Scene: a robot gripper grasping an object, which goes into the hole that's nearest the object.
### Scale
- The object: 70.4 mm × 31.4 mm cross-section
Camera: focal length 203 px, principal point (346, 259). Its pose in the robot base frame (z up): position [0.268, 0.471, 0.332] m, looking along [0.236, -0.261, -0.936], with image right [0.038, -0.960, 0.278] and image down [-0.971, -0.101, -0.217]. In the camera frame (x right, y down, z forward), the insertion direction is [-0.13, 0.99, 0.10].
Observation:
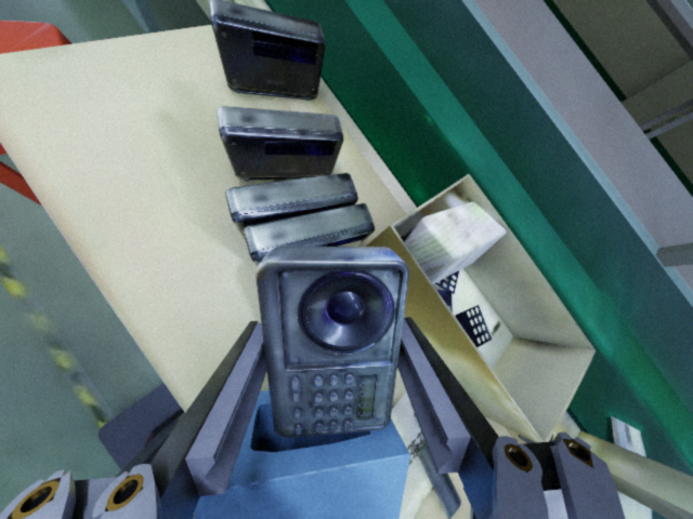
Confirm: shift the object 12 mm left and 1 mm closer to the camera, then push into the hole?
No. Swing the object's tail end 6° right and 12° farther from the camera, pivoting on its leading end. Roll it 9° counterclockwise, as seen from its tail end. Then make that move, and push it straight in.

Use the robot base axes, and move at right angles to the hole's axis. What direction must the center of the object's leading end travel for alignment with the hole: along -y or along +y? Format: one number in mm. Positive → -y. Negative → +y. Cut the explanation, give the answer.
-12

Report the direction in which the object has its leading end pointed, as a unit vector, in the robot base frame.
[-0.85, -0.15, -0.50]

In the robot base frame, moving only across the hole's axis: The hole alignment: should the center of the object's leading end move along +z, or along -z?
-z

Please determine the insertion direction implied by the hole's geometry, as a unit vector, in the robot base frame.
[-0.94, 0.00, -0.34]

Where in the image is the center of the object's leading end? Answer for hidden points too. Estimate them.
(332, 412)

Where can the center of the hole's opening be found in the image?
(313, 420)

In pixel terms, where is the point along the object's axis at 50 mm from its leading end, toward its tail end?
(333, 351)

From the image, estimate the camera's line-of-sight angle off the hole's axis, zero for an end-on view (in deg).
45°

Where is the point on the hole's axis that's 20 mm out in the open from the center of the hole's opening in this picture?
(316, 392)

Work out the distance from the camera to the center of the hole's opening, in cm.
17.1 cm

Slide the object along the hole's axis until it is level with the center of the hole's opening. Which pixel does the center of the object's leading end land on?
(331, 420)

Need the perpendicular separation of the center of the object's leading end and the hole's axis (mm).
12 mm
